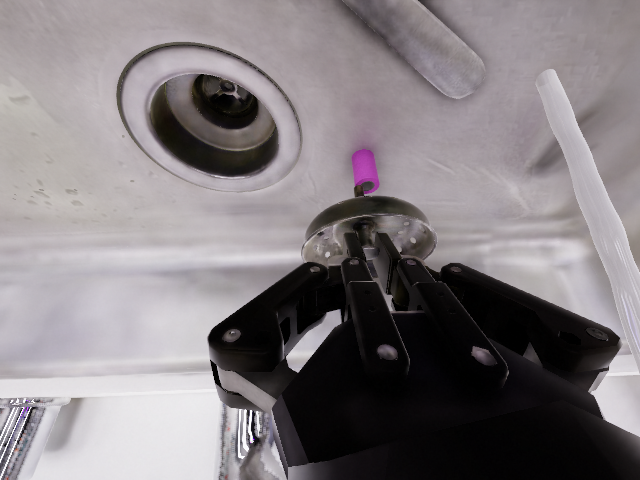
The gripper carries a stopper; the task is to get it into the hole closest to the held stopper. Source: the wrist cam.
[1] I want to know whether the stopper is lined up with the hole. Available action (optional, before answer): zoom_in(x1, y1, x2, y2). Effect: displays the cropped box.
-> zoom_in(310, 140, 410, 240)
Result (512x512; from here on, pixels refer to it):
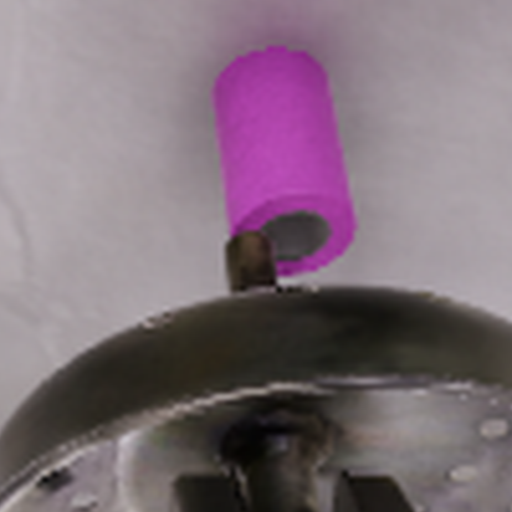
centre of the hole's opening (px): (293, 236)
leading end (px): (247, 242)
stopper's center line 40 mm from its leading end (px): (282, 495)
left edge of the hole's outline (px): (260, 242)
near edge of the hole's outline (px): (290, 214)
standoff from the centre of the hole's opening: 1.1 mm
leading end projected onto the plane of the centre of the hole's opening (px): (246, 236)
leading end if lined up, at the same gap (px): (294, 242)

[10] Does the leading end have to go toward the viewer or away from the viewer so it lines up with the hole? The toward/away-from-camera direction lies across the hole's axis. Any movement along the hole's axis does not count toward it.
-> away

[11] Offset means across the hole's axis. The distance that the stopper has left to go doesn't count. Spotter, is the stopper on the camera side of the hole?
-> Yes

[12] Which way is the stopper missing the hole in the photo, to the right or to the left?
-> It's missing it to the left.

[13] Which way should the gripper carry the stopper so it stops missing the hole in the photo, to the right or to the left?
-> It should carry it to the right.
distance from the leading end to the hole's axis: 6.4 mm
